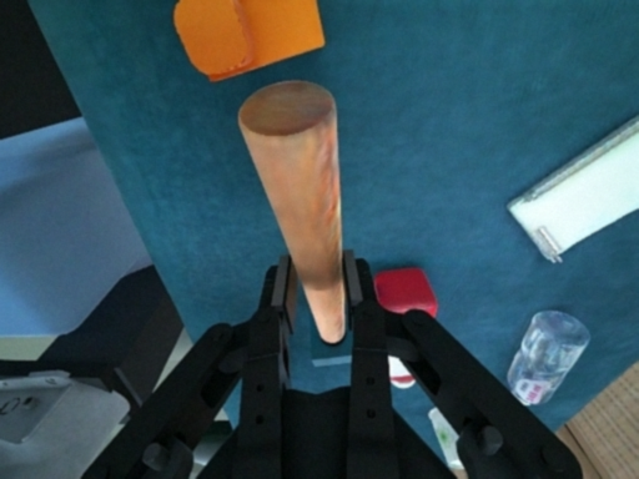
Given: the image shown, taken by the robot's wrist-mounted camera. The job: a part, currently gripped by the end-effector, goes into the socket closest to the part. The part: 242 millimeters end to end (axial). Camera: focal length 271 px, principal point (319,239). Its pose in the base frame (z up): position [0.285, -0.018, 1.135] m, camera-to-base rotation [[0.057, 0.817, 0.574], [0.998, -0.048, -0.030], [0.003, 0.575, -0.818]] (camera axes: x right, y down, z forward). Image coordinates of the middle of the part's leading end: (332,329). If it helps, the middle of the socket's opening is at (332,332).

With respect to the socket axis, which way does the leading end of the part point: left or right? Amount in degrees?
0°
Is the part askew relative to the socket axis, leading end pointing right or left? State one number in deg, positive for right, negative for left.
0
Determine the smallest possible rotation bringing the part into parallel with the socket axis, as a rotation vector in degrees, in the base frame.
[1, -8, 1]
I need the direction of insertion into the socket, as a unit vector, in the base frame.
[0.96, 0.07, -0.27]
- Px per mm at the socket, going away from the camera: 0.9
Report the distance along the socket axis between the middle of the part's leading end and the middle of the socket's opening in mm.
Unclear at this size: roughly 3 to 35 mm. A closer look would help.
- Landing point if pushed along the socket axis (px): (333,335)
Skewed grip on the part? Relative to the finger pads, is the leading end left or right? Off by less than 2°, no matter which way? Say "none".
none
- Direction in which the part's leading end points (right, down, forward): [0.09, 0.52, 0.85]
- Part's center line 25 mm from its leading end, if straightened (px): (329,319)
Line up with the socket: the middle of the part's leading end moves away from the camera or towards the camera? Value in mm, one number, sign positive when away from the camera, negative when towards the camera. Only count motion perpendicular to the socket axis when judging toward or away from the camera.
+3
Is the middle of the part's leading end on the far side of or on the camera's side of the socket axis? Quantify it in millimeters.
3 mm to the camera's side
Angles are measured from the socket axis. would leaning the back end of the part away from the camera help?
yes
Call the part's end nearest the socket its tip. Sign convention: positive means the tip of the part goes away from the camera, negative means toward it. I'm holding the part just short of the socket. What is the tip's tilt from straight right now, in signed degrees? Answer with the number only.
8
